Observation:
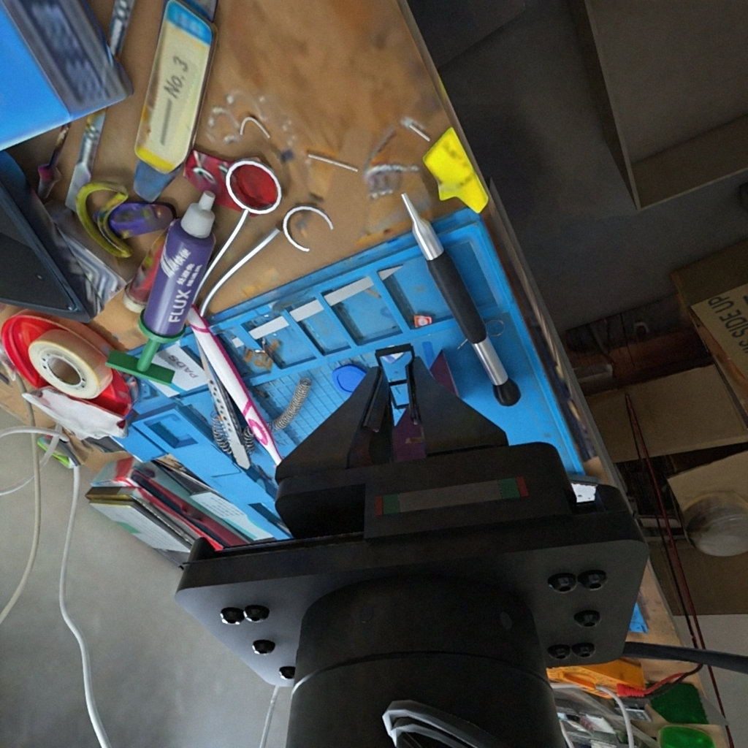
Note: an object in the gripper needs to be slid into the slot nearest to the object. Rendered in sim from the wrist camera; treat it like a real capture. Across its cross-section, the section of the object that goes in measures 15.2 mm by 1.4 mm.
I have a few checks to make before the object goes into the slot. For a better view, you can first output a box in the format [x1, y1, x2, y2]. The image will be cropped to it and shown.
[360, 330, 500, 470]
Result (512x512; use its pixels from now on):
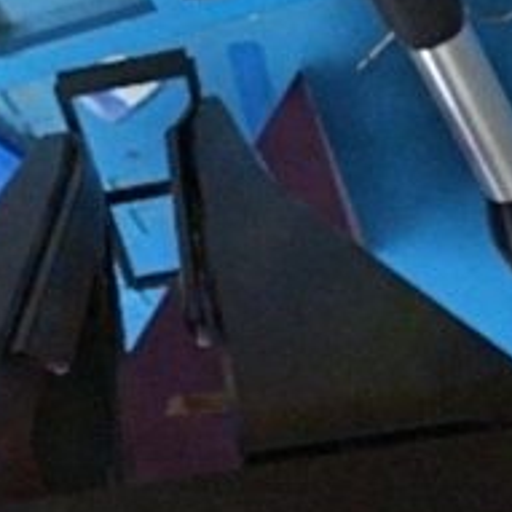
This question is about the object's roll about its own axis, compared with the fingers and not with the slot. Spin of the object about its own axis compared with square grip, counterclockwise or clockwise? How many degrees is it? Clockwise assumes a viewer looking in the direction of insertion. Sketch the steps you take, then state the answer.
Across its leading end, its midline runs from [127, 289] to [242, 270]
Square in the fingers, that would run from [127, 290] to [242, 269]
So it's rolled about 1° clockwise
=> clockwise, 1°
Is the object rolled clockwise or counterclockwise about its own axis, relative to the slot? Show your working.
Across its leading end, its midline runs from [127, 289] to [242, 270]
Matched to the slot, that would run from [128, 281] to [241, 278]
So it's rolled about 12° counterclockwise
=> counterclockwise
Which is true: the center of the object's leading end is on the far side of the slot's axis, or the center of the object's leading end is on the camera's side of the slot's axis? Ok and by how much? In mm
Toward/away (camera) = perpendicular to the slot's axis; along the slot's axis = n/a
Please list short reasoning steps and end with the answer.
Leading end at [184, 280], slot at [239, 400]
Gap along the axis ≈ 18.1 mm
Pushed straight in, it lands at [230, 376]
Its miss has a component of 25.9 px away from the camera
Scale that way ≈ 5.76 px/mm
Offset = 25.9 / 5.76 = 4.5 mm
=> far side, 4.5 mm
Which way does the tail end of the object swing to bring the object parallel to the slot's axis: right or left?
left
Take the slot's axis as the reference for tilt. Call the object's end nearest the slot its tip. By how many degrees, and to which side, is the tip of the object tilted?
7° to the left
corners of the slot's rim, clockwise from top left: [180, 397], [304, 388], [301, 404], [177, 413]
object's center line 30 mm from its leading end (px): [128, 83]
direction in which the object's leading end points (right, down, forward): [0.25, 0.76, 0.59]
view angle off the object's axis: 48°
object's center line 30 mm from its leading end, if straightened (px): [96, 94]
